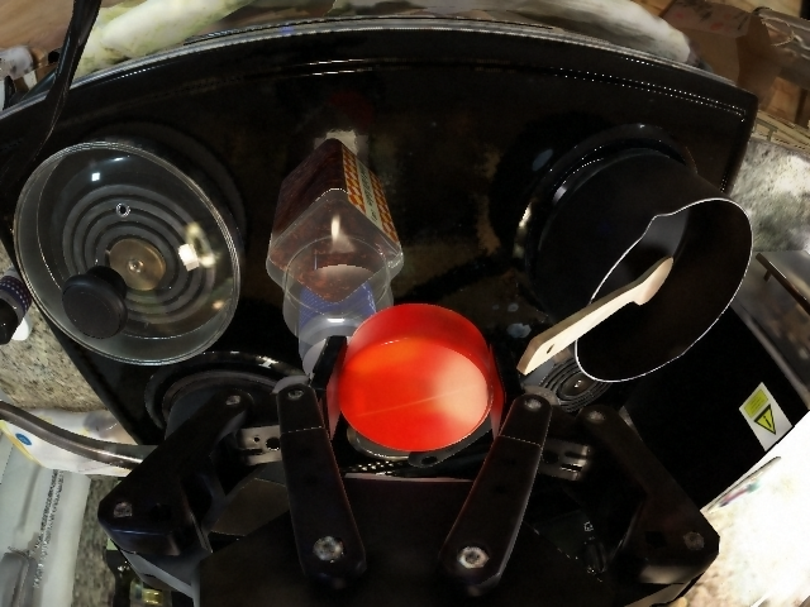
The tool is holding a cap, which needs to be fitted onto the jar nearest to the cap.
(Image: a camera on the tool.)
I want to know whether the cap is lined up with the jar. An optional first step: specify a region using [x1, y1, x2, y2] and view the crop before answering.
[200, 180, 550, 530]
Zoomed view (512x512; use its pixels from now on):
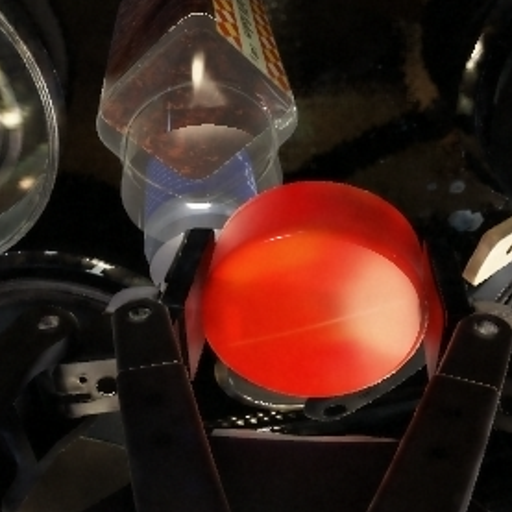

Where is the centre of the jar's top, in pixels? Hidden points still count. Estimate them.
(202, 192)

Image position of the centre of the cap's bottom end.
(317, 269)

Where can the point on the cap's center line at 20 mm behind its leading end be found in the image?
(314, 319)

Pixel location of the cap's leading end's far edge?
(322, 344)

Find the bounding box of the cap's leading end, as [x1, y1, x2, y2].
[214, 179, 421, 343]

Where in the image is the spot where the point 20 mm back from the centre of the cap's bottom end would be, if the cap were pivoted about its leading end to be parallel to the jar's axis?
(334, 329)

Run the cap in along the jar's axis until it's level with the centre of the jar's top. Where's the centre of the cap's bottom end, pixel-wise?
(293, 182)

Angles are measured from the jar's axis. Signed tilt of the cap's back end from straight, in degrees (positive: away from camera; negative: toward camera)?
-14.0°

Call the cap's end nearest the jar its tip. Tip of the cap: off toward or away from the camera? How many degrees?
Away, 14.0°

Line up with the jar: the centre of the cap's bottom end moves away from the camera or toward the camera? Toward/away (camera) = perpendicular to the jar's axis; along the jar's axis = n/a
toward

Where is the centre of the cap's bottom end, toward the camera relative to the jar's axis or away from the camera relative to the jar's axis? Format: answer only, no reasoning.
away

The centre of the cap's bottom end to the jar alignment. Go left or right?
left

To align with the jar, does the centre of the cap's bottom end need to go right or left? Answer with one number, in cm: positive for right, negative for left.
-2.84

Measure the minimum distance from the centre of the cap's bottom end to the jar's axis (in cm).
2.85 cm
